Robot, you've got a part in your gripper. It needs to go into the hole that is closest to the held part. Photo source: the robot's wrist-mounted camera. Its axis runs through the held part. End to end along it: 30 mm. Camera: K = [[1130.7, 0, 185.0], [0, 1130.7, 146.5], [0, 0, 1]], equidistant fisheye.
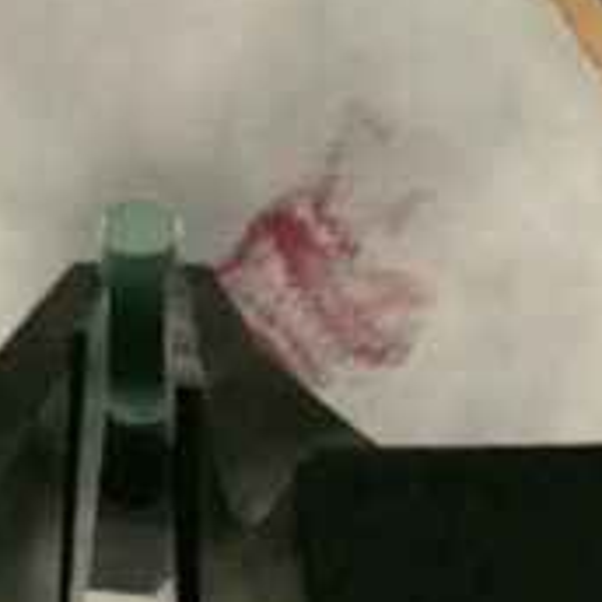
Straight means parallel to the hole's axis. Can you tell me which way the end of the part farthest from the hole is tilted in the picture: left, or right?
Left
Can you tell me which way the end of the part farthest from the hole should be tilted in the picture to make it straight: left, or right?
Right
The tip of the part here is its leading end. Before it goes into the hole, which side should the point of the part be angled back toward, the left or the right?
It should be angled back toward the left.
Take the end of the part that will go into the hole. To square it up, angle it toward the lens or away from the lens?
Away from the lens
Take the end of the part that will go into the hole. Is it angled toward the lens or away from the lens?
Toward the lens
